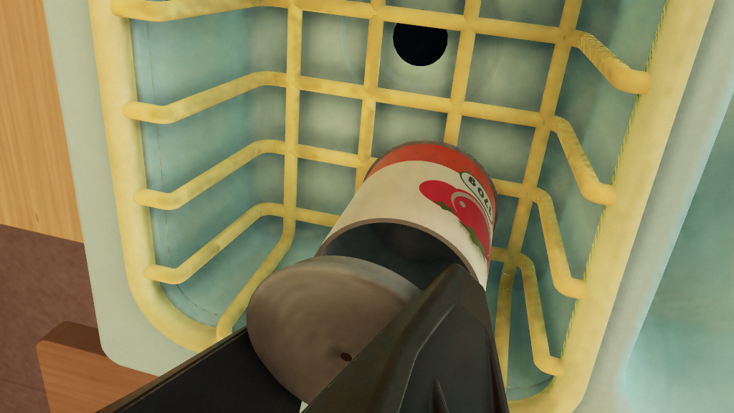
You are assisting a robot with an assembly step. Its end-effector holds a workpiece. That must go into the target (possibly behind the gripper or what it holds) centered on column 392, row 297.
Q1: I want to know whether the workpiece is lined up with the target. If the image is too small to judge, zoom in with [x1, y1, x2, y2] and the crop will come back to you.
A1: [150, 33, 530, 413]
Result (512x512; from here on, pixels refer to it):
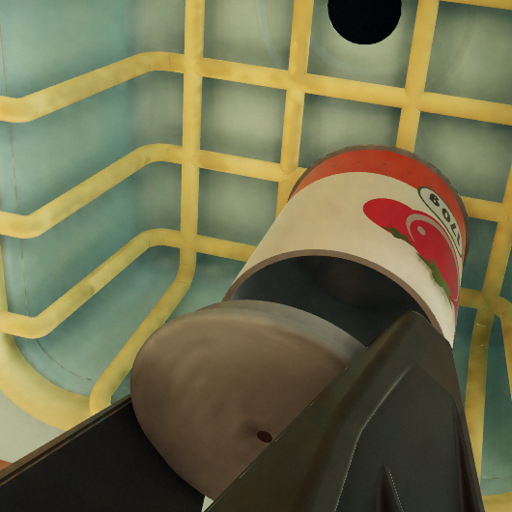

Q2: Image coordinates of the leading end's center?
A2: [281, 401]

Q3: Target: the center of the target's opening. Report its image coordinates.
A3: [327, 356]

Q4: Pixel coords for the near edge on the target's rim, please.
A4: [365, 264]

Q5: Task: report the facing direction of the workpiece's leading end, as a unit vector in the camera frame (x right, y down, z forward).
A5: [0.31, -0.55, 0.78]

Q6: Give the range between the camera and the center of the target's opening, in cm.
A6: 14.4 cm

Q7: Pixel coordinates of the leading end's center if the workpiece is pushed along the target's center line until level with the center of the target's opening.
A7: [311, 330]

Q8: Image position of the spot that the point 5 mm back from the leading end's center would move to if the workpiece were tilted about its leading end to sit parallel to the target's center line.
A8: [272, 422]

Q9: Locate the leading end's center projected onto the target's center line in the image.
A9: [299, 431]

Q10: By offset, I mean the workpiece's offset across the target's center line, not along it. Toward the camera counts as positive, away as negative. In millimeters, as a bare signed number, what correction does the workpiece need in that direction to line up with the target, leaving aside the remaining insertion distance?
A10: -4

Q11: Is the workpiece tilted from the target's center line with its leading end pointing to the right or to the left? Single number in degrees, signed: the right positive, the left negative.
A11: 1

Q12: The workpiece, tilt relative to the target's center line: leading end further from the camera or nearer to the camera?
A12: Nearer

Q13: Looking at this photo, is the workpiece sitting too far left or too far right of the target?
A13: It's sitting too far left.
